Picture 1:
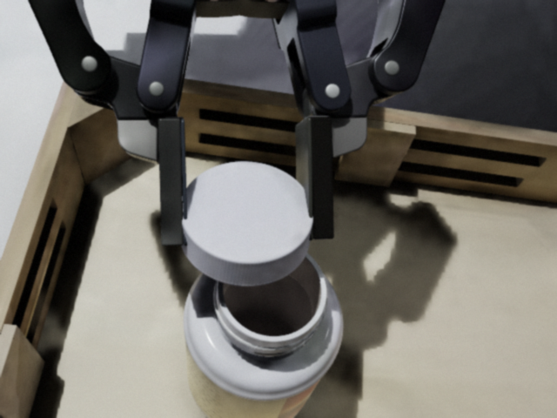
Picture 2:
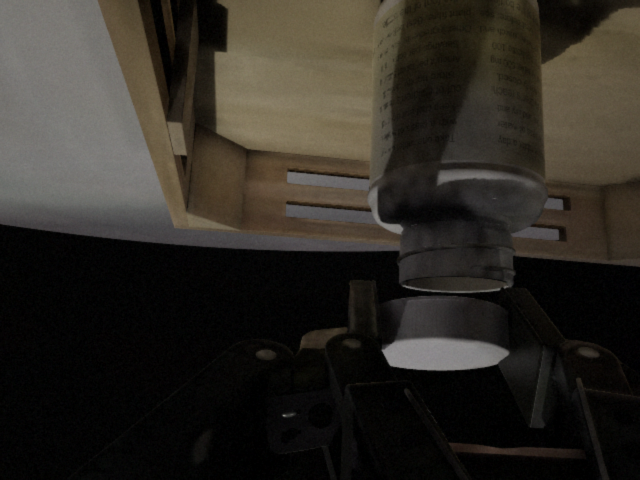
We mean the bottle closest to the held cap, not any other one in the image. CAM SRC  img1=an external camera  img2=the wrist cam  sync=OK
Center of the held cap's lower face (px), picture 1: [245, 232]
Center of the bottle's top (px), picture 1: [272, 288]
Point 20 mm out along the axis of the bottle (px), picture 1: [280, 260]
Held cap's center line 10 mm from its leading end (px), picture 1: [247, 211]
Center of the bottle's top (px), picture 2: [455, 285]
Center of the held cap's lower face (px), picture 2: [435, 317]
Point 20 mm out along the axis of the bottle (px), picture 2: [455, 350]
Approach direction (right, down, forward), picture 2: [0.05, -0.98, 0.22]
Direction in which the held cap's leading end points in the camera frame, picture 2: [0.05, -0.92, 0.39]
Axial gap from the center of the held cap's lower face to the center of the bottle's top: 11.6 mm
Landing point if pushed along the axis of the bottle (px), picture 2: [435, 277]
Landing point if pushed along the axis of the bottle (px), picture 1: [242, 249]

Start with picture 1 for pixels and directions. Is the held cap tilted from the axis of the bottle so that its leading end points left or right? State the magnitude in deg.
Right, 2.8°

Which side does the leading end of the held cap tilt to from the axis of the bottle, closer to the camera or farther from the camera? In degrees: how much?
Closer, 10.3°

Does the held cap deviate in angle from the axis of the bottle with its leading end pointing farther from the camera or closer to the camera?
Closer

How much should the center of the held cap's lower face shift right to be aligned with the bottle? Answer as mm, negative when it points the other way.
11.7

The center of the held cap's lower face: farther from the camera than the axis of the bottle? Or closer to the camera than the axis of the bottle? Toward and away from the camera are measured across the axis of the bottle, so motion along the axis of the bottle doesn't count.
Farther

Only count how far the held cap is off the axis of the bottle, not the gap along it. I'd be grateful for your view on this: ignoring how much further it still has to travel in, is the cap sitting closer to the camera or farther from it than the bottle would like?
farther

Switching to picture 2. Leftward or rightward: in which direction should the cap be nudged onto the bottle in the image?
Rightward

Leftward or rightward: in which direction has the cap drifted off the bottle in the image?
Leftward

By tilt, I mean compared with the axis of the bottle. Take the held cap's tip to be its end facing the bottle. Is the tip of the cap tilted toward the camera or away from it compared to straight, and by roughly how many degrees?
Away from the camera, 10.5°

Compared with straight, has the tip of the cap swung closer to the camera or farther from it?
farther
